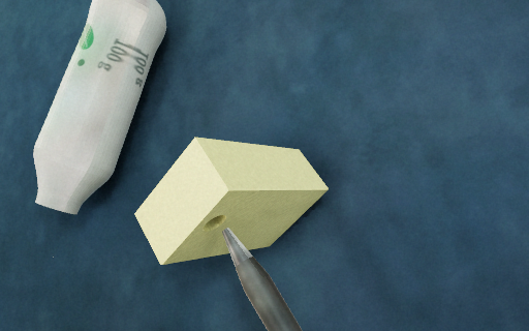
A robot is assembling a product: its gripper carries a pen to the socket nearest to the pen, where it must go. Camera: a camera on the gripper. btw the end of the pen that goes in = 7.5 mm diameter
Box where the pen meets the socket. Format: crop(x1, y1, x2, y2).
crop(160, 190, 290, 320)
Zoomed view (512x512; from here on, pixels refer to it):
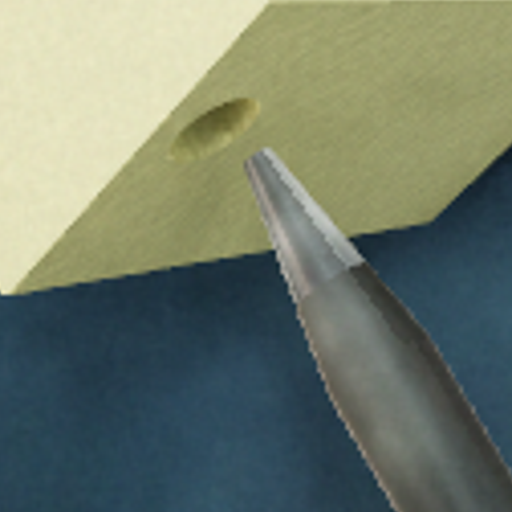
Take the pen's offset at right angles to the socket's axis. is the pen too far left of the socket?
no
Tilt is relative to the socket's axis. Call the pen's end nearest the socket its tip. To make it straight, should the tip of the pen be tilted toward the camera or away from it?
The tip should be tilted 7.0° away from the camera.
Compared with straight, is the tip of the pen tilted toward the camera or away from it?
The tip is tilted 7.0° toward the camera.
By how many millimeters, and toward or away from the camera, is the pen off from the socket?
3 mm away from the camera.
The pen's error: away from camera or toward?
Away from the camera.
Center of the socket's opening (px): (214, 130)
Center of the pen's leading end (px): (256, 157)
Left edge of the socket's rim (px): (169, 158)
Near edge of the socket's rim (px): (203, 113)
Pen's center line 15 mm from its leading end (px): (344, 305)
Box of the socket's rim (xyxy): [168, 98, 260, 162]
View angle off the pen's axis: 76.1 deg
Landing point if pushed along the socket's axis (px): (241, 131)
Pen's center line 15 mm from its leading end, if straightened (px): (343, 301)
